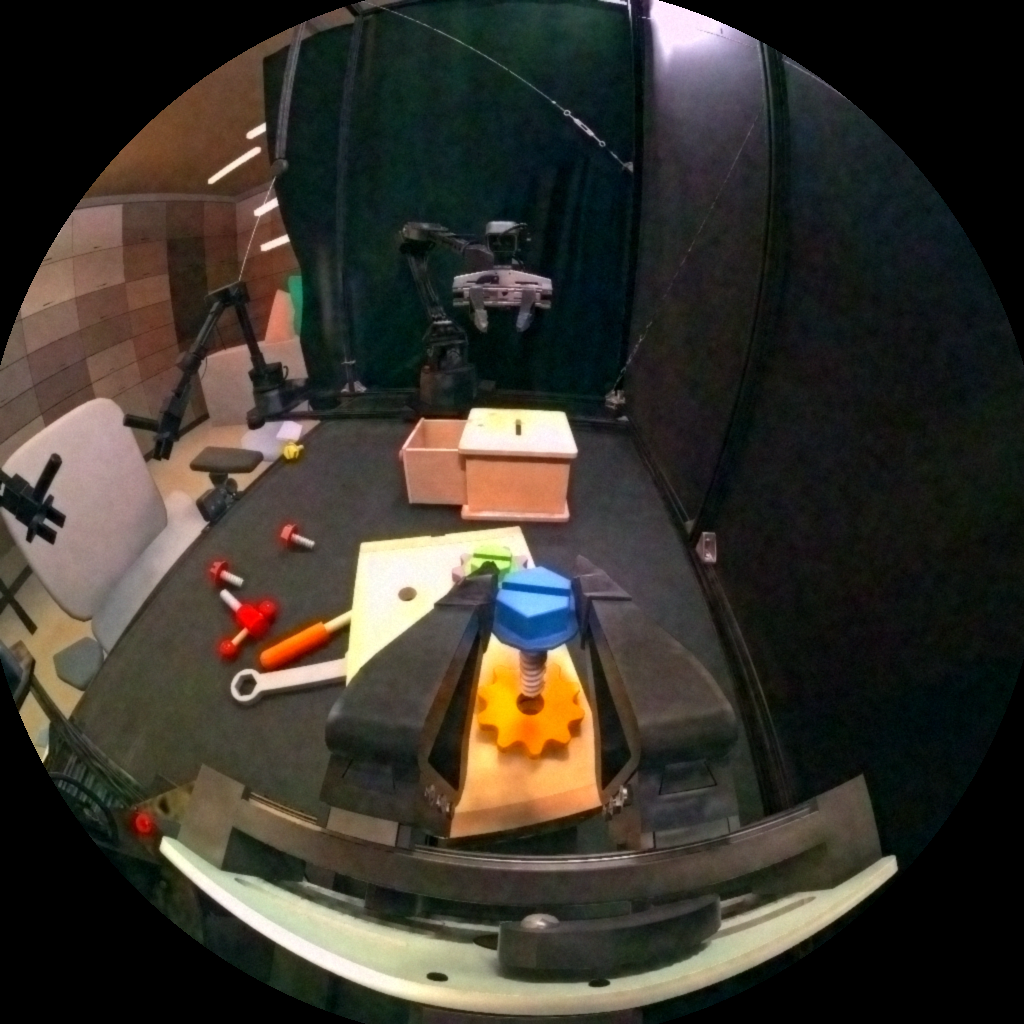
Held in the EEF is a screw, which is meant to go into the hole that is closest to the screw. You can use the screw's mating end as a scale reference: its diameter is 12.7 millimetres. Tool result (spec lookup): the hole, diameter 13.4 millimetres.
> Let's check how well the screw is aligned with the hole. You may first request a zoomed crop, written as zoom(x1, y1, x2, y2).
zoom(450, 610, 600, 760)
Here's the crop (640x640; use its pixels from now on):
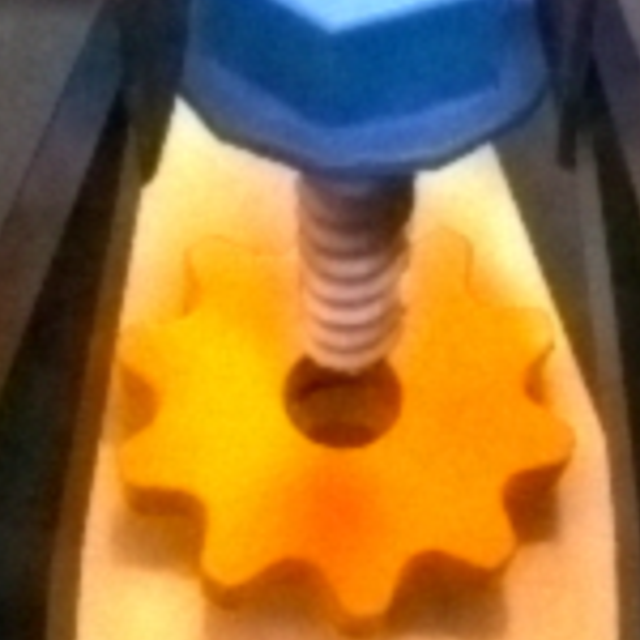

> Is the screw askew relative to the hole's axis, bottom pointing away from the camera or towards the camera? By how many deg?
towards, 7°

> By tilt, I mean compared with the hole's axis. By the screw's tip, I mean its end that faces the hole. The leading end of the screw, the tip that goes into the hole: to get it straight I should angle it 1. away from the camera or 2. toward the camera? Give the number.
1

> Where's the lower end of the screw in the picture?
(351, 331)

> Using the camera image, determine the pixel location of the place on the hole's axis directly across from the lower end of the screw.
(354, 331)

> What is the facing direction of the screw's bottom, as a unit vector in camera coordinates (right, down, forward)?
[0.02, 0.88, 0.47]

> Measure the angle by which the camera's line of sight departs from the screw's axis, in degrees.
35°

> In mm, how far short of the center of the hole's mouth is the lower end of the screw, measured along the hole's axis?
16.7 mm

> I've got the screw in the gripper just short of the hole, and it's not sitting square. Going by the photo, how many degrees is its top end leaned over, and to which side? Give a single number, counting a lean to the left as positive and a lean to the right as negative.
5°

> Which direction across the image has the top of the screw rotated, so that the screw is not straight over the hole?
Left

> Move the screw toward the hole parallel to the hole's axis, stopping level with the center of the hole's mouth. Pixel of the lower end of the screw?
(339, 395)

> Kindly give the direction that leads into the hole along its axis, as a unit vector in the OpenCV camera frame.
[-0.03, 0.81, 0.58]

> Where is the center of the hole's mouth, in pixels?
(343, 396)
